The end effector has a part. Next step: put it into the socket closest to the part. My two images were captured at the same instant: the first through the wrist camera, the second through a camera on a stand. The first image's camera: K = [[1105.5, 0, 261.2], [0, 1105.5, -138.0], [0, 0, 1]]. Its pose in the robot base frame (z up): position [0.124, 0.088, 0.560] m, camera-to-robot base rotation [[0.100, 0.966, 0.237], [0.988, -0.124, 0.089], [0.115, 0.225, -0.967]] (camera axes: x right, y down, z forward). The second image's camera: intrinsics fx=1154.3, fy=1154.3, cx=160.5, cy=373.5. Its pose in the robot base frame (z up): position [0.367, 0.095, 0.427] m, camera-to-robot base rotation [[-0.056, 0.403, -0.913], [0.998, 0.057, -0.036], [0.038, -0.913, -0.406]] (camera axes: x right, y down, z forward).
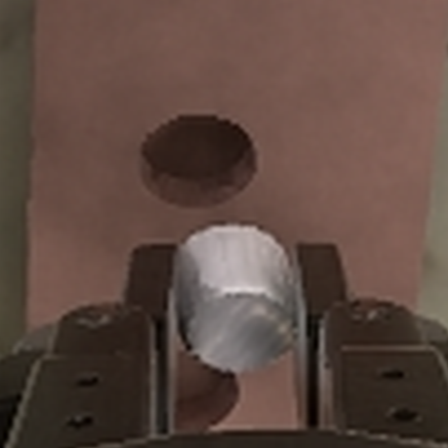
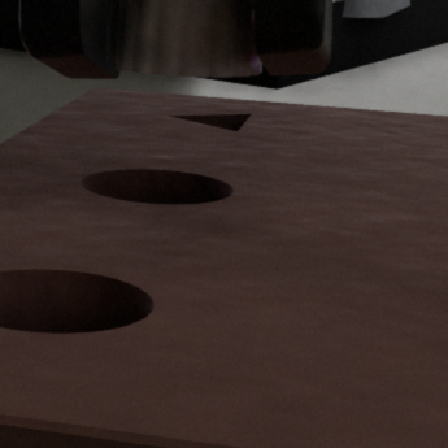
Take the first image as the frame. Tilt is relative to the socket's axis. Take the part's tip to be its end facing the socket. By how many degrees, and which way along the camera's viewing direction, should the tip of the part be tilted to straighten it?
2° toward the camera
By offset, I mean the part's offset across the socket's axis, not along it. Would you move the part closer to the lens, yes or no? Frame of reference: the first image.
Yes
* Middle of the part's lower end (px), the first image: [229, 270]
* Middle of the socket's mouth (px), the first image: [197, 162]
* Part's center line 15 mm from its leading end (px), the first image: [238, 327]
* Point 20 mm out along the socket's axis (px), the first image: [204, 225]
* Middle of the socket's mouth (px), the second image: [156, 185]
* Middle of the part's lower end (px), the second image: [182, 68]
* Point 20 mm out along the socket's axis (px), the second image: [162, 30]
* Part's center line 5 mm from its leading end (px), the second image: [184, 24]
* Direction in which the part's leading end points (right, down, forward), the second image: [-0.04, 0.93, 0.37]
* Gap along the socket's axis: 17.1 mm
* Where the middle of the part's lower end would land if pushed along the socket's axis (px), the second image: [175, 208]
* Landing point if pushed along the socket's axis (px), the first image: [221, 213]
